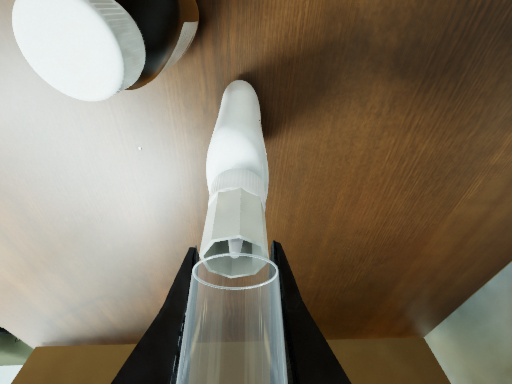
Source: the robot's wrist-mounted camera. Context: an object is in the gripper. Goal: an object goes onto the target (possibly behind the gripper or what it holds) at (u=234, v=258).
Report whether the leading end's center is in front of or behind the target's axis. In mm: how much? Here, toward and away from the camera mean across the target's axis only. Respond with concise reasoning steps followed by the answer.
Leading end at (235, 272), target at (234, 258)
Gap along the axis ≈ 3.5 mm
Pushed straight on, it lands at (236, 264)
Its miss has a component of 6.0 px away from the viewer
Scale that way ≈ 1.64 px/mm
Offset = 6.0 / 1.64 = 3.7 mm
Final answer: Behind, 3.7 mm
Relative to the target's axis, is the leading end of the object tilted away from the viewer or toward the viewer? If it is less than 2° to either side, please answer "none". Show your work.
If it were straight, the object would be seen about 57° from end-on
It's seen about 67° from end-on
Its rear end leans 67 - 57 = 10° away from the viewer, so its leading end points toward the viewer
Final answer: Toward
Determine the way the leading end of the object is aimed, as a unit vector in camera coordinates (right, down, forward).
[-0.03, -0.75, 0.66]
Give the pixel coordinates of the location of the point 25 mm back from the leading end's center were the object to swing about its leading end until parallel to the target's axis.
(232, 351)
